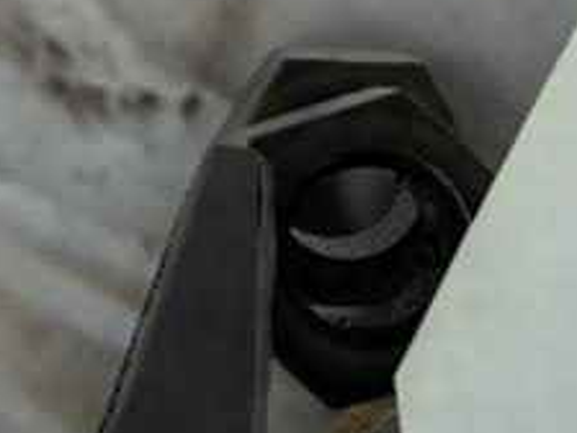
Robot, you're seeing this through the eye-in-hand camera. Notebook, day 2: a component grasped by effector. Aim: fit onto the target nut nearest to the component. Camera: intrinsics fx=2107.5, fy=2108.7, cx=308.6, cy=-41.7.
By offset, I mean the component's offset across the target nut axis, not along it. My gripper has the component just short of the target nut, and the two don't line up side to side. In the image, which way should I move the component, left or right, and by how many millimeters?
Right, 2.1 mm
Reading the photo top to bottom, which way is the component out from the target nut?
Toward the bottom
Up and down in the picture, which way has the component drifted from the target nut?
Down
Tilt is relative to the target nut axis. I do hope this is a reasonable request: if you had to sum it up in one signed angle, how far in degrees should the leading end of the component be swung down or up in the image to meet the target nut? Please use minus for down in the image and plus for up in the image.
+5°
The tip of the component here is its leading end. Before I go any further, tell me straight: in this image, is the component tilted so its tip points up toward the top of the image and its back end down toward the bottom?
No
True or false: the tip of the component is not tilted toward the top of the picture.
True
